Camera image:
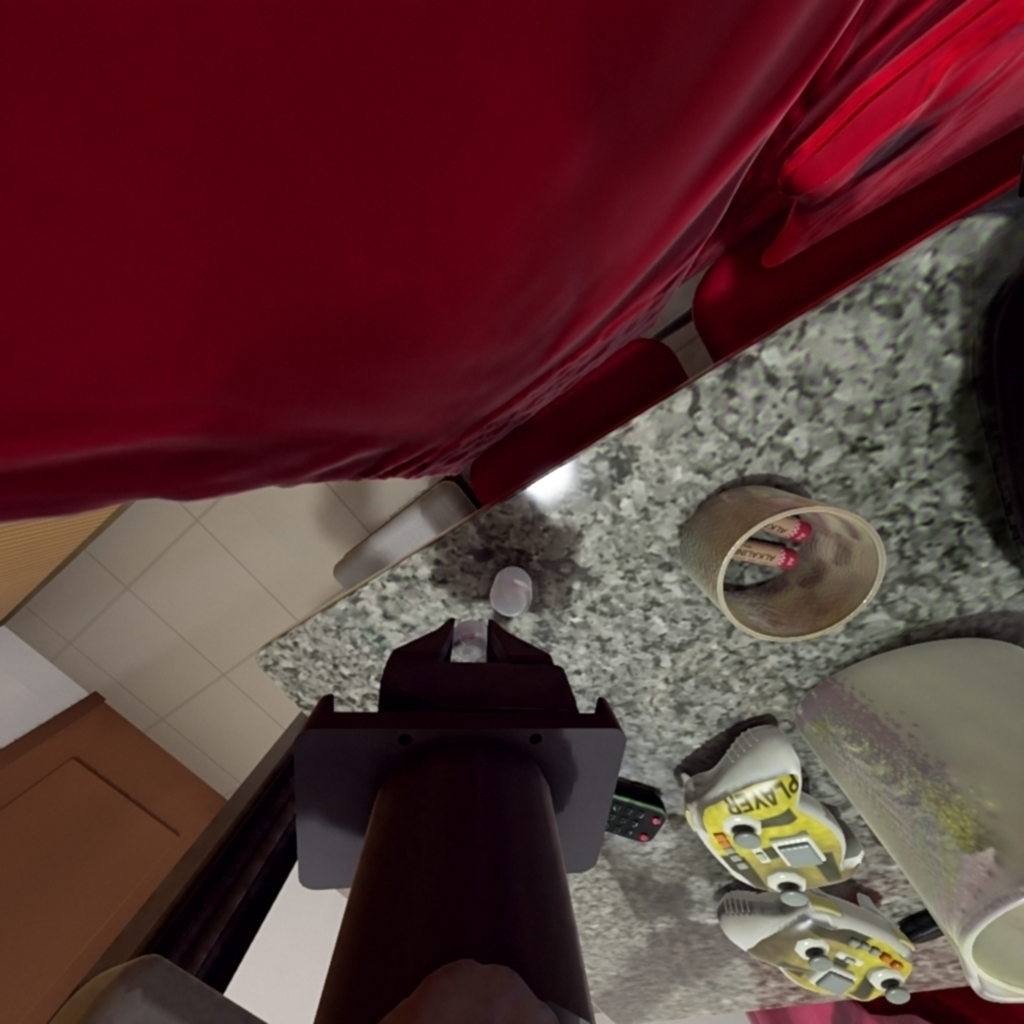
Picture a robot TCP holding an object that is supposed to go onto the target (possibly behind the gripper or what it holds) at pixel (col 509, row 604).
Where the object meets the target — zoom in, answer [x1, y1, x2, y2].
[390, 540, 540, 690]
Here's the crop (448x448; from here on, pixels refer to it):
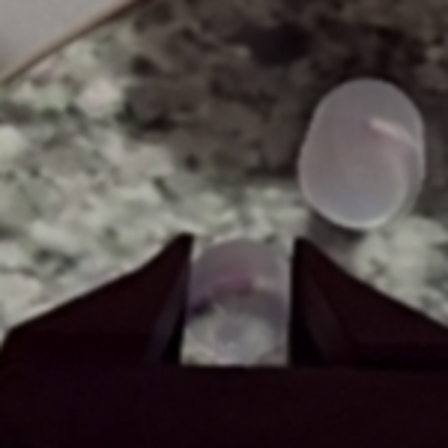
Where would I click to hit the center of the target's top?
(357, 193)
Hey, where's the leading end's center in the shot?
(239, 275)
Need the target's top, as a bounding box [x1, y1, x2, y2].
[320, 161, 393, 225]
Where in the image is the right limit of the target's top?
(393, 203)
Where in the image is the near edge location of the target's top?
(365, 162)
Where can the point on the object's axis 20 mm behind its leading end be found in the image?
(236, 352)
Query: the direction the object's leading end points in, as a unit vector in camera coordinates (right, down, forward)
[-0.09, -0.42, 0.91]
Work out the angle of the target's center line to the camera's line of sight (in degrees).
35°
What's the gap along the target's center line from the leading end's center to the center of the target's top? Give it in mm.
13.8 mm
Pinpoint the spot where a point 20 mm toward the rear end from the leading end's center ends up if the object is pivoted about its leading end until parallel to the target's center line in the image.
(217, 342)
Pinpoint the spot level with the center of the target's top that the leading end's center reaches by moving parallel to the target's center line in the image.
(252, 236)
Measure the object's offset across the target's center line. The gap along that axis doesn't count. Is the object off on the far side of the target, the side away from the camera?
Yes
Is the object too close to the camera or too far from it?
Too far
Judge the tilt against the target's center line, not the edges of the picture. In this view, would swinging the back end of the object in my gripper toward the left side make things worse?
No
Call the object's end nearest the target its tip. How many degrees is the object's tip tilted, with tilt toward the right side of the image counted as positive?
-12°
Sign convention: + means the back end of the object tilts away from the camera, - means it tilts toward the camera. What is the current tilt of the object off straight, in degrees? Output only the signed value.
+5
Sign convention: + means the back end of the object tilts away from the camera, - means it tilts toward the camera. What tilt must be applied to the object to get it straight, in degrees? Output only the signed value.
-5
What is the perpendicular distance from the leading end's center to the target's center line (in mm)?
27.9 mm
